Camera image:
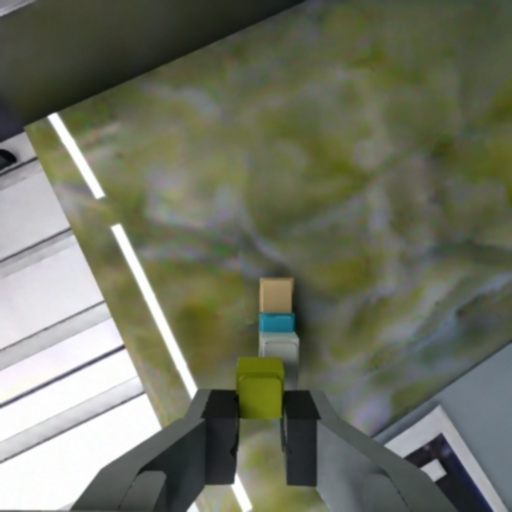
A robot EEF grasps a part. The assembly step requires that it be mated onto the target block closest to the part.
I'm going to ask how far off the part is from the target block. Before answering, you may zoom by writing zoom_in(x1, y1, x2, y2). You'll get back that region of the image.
zoom_in(180, 290, 310, 420)
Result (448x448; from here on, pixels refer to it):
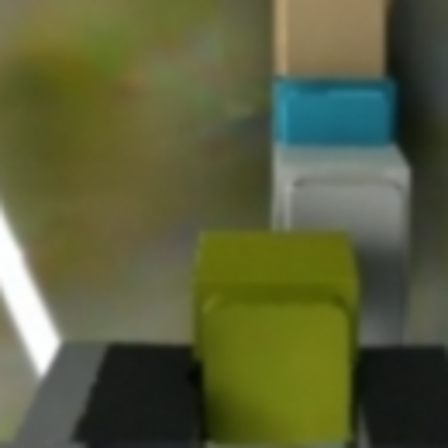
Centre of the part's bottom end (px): [275, 301]
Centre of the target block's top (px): [344, 277]
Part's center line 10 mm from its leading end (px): [276, 365]
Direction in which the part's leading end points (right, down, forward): [0.00, -0.05, 1.00]
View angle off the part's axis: 31.7°
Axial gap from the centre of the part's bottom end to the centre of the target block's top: 6 mm
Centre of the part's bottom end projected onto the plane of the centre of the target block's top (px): [274, 276]
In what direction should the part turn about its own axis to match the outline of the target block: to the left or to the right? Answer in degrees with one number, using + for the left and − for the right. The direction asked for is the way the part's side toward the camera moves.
-1.0
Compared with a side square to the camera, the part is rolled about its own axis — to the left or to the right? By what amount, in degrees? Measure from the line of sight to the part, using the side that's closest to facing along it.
Right, 1.2°
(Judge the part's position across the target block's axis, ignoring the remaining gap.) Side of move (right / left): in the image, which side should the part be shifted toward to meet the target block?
Right
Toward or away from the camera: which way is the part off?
Toward the camera
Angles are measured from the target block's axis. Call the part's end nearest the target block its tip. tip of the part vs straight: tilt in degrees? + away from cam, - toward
-4.7°
